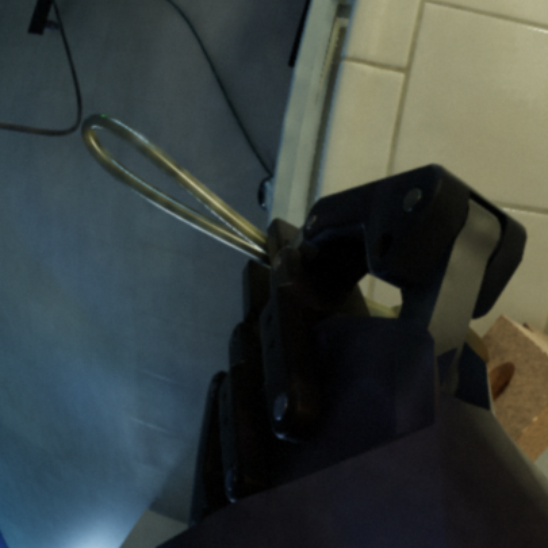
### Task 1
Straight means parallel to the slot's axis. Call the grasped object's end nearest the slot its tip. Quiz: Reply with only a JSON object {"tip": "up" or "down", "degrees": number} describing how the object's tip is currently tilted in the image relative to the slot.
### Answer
{"tip": "down", "degrees": 3.3}
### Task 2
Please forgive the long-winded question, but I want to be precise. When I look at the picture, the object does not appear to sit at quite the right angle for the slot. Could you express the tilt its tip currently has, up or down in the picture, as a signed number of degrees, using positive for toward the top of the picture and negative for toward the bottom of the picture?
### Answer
-3.3°
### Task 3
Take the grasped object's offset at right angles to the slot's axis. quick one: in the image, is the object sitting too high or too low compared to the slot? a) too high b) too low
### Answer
a
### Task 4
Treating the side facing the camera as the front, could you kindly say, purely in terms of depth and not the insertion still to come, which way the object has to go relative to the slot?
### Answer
Toward the front
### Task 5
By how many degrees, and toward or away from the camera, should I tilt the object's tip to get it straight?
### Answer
20.0 degrees, away from the camera.
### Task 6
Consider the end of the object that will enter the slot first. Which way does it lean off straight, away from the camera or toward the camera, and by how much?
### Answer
Toward the camera, 20.0°
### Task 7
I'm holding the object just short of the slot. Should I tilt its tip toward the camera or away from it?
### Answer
Away from the camera.
